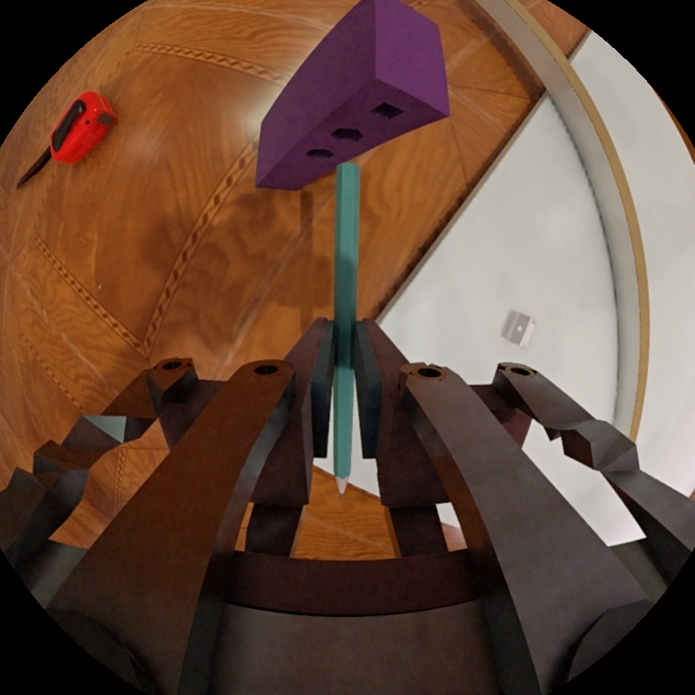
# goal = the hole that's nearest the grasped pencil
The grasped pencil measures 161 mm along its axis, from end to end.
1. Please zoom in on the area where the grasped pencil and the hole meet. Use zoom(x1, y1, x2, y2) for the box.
zoom(290, 90, 430, 230)
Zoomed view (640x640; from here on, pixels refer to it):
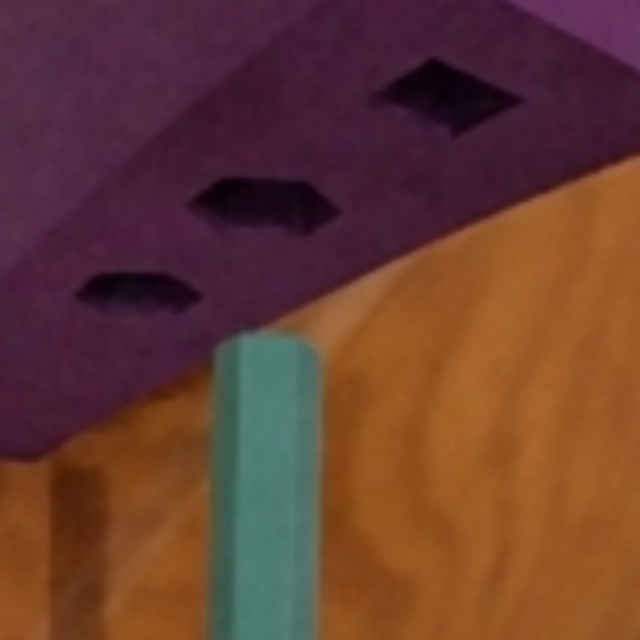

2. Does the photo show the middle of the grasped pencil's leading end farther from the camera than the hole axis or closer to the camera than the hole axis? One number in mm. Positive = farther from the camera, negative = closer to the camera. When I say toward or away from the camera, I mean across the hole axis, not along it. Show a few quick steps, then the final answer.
Leading end at (268, 346), hole at (263, 208)
Gap along the axis ≈ 14.7 mm
Pushed straight in, it lands at (274, 198)
Its miss has a component of 10.5 px closer to the camera
Scale that way ≈ 4.96 px/mm
Offset = 10.5 / 4.96 = 2.1 mm
Answer: -2.1

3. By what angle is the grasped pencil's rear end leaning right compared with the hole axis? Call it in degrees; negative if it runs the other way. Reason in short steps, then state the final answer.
Leading end at (268, 346)
20 mm back along its center line: (263, 572)
If it were straight, that would be at (260, 571)
The difference has a component of 2.7 px right
At about 12.41 px/mm, that's 2.7 / 12.41 = 0.2 mm
Its rear end leans asin(0.2 / 20) = 1° that way, so its leading end points left
Answer: 1

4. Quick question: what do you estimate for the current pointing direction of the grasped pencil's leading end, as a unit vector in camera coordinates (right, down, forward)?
[0.02, -0.95, -0.32]

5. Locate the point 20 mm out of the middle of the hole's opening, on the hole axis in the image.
(255, 411)

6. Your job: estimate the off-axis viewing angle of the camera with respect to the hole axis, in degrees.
63°

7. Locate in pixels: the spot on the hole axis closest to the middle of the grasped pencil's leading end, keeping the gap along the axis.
(257, 354)

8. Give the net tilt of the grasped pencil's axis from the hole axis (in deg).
2°
